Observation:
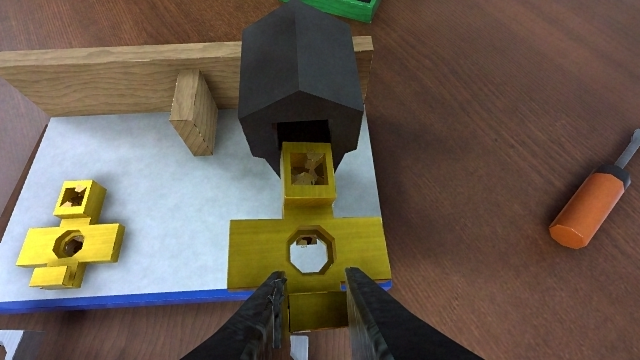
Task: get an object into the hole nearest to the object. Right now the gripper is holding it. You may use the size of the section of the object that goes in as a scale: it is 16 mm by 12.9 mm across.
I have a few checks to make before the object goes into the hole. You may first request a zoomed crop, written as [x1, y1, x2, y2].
[140, 50, 450, 360]
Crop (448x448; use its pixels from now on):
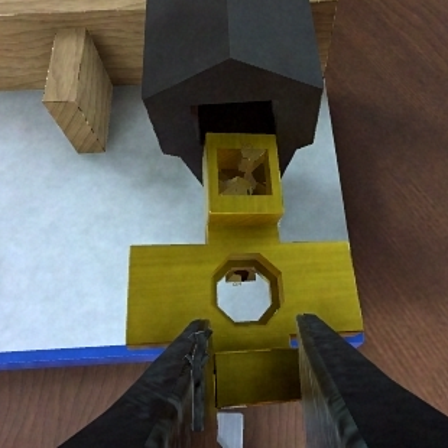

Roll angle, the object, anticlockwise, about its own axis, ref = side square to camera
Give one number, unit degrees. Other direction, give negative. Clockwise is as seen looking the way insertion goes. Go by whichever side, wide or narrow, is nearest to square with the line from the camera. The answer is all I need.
-9.6

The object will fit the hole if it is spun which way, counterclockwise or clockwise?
counterclockwise

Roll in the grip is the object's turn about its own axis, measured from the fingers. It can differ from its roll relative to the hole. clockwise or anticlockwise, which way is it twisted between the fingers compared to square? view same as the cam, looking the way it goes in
clockwise

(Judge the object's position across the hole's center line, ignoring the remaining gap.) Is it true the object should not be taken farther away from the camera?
Yes

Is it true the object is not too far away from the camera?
No
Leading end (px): [237, 147]
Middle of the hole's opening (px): [236, 124]
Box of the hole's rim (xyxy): [189, 99, 278, 145]
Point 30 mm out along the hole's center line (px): [243, 246]
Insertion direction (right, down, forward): [-0.07, -0.89, 0.45]
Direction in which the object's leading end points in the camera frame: [-0.08, -0.89, 0.44]
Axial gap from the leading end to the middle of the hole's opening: 3.3 mm
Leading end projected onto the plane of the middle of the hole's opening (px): [236, 136]
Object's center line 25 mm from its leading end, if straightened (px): [243, 246]
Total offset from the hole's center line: 5.1 mm
